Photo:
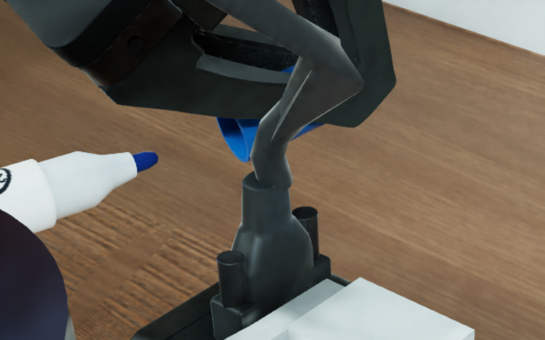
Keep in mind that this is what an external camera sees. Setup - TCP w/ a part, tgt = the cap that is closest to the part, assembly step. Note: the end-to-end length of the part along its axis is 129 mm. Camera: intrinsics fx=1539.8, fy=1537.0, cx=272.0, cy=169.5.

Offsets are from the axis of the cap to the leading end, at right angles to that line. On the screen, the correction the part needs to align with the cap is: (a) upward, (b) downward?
(b) downward

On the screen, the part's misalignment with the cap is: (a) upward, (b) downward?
(a) upward

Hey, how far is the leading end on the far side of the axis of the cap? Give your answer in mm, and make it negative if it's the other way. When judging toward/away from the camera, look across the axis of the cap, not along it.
3

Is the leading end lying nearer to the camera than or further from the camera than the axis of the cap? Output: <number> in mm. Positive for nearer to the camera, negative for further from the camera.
-3

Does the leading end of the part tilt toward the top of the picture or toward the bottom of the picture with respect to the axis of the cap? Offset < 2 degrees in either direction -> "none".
Down

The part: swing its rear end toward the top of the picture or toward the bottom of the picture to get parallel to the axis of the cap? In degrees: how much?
Down, 7 degrees

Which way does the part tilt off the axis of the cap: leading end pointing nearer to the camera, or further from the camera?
Further

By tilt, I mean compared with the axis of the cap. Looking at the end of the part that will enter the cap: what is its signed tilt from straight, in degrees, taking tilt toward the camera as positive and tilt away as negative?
-5°
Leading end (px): (158,156)
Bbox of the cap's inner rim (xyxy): [216, 104, 246, 159]
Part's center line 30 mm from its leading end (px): (31,195)
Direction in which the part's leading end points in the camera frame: [0.87, -0.29, 0.39]
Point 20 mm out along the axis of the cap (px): (152,169)
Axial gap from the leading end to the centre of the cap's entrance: 17 mm
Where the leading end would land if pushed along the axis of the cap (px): (224,125)
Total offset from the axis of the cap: 4 mm
